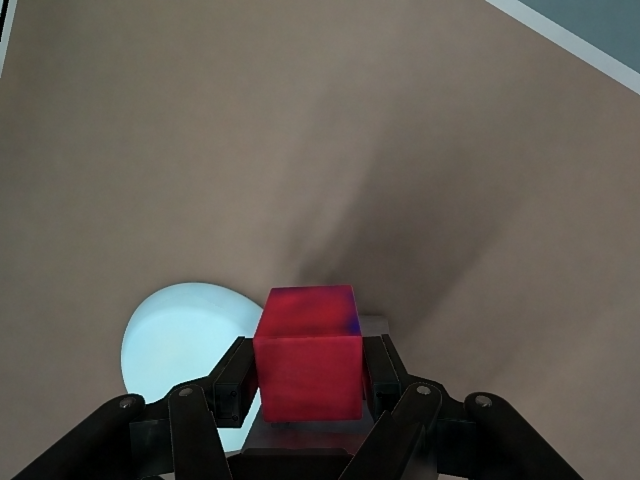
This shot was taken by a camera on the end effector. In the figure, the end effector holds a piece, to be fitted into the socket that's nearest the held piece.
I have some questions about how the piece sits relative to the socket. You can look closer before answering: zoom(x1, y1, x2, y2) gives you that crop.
zoom(190, 200, 470, 480)
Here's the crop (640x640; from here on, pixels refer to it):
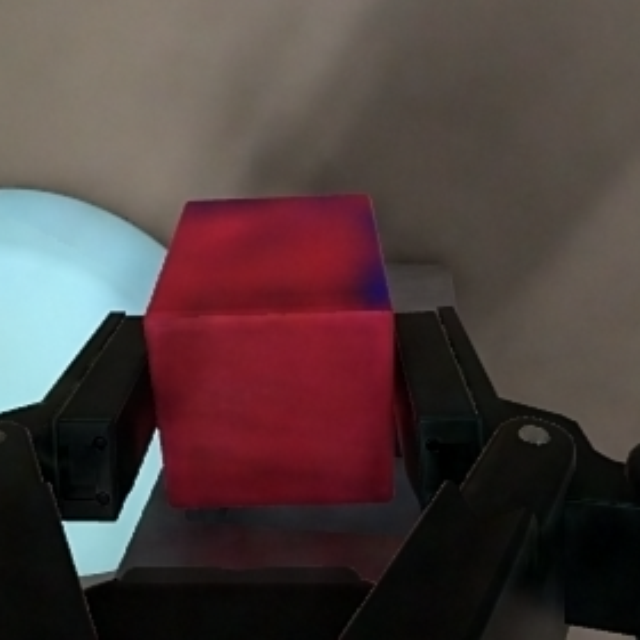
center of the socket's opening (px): [316, 437]
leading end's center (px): [284, 420]
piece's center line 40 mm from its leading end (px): [275, 281]
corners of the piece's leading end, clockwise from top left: [201, 354], [372, 349], [395, 507], [167, 513]
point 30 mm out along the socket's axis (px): [310, 330]
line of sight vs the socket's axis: 50°
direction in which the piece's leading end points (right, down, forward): [0.05, 0.95, 0.31]
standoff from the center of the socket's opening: 5.2 mm
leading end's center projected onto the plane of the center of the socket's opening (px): [285, 437]
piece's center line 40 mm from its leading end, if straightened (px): [273, 273]

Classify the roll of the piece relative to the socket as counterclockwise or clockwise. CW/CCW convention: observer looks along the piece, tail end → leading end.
counterclockwise

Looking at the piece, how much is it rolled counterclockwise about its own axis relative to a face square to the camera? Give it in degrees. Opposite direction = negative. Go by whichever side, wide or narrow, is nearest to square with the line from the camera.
-4

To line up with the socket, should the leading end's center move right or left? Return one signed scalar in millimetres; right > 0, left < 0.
+7.8

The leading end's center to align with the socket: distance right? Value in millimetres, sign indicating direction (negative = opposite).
+7.8

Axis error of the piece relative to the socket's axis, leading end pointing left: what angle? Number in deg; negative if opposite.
0

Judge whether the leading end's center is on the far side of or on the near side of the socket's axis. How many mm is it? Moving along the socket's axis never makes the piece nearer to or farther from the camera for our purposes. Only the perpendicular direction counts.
far side, 0.8 mm

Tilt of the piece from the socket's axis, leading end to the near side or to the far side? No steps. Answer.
far side
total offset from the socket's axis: 7.8 mm
